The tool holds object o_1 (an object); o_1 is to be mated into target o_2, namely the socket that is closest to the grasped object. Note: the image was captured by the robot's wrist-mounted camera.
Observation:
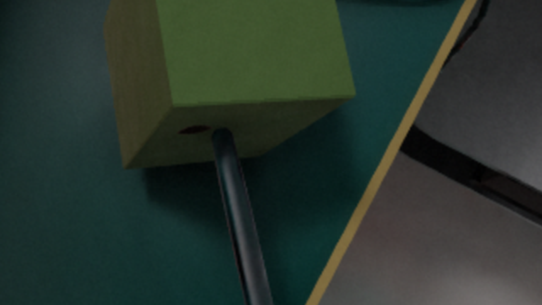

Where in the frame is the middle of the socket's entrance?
(194, 130)
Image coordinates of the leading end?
(220, 130)
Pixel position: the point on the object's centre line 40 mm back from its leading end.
(256, 291)
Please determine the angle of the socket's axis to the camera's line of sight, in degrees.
75.7 degrees
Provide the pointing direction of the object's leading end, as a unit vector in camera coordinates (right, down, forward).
[-0.23, -0.95, 0.23]
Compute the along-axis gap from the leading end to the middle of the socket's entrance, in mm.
0.6 mm
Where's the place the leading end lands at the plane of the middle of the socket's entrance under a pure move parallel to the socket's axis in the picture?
(220, 127)
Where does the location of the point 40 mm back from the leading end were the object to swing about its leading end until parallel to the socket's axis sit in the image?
(249, 293)
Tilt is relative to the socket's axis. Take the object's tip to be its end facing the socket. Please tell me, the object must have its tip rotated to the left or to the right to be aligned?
To the right.
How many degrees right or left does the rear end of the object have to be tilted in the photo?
2.2° left.
